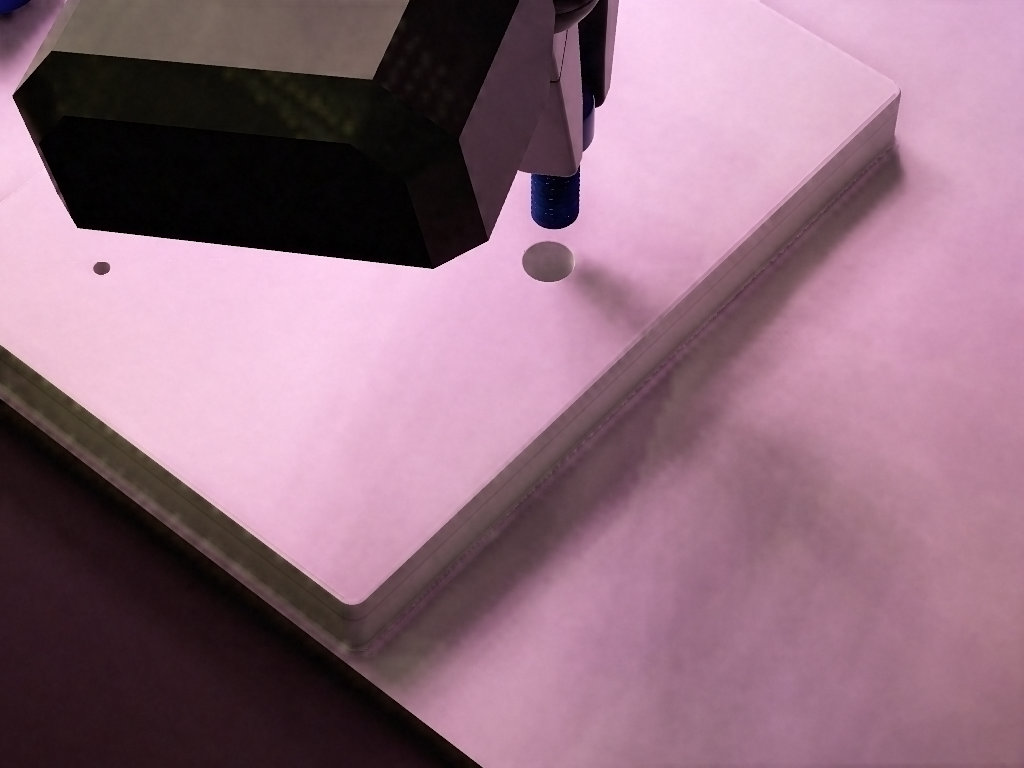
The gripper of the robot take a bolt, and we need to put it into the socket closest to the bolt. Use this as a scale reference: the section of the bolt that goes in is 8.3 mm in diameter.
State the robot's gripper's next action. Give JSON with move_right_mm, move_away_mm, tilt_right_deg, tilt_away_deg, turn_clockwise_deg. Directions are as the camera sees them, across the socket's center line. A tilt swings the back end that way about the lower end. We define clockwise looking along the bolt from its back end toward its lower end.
{"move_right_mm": -1.0, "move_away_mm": -3.8, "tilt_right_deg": 0, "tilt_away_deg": -1, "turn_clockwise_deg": 0}
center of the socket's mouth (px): (548, 261)
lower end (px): (555, 213)
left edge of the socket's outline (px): (522, 260)
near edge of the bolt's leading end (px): (554, 231)
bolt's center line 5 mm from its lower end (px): (555, 193)
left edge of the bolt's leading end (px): (530, 212)
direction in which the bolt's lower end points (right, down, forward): [0.00, 0.61, 0.79]
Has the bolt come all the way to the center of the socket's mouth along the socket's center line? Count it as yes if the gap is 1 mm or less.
no
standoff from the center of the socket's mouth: 9 mm
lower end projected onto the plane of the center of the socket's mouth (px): (554, 244)
